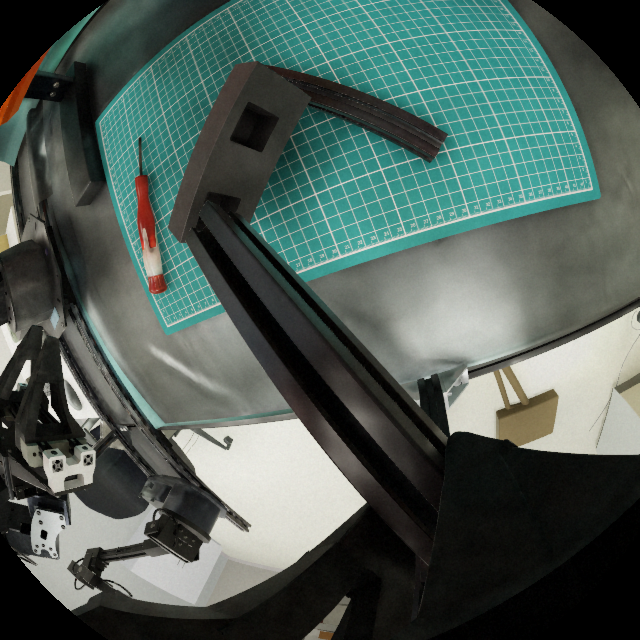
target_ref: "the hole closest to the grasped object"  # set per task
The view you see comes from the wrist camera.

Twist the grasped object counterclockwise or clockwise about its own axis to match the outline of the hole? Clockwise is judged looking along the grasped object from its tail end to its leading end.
counterclockwise
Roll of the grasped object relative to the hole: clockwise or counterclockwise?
clockwise
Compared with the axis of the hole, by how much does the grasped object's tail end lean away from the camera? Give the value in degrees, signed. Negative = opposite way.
-1
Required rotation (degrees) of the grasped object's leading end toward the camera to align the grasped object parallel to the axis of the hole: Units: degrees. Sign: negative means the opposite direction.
1
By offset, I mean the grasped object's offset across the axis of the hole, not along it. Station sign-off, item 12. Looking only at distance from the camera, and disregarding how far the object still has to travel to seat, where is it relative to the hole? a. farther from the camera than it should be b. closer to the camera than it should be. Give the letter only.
b
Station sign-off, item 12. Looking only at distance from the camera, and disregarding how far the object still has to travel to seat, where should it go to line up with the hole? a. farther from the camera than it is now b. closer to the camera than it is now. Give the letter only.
a
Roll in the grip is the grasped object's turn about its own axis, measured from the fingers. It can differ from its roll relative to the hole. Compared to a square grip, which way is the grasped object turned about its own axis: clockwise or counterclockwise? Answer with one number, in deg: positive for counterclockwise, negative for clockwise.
1
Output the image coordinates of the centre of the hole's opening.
(218, 213)
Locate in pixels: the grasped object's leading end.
(213, 227)
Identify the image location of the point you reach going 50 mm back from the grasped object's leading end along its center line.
(269, 301)
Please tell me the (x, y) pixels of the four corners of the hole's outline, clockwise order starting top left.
(208, 191), (241, 198), (227, 233), (194, 230)
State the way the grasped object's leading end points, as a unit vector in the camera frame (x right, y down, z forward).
[-0.60, -0.68, 0.41]
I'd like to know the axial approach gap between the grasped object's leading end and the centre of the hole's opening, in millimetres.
26.8 mm
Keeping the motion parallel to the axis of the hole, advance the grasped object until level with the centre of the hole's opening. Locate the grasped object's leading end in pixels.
(191, 207)
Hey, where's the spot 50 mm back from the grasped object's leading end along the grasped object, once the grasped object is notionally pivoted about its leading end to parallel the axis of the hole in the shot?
(283, 289)
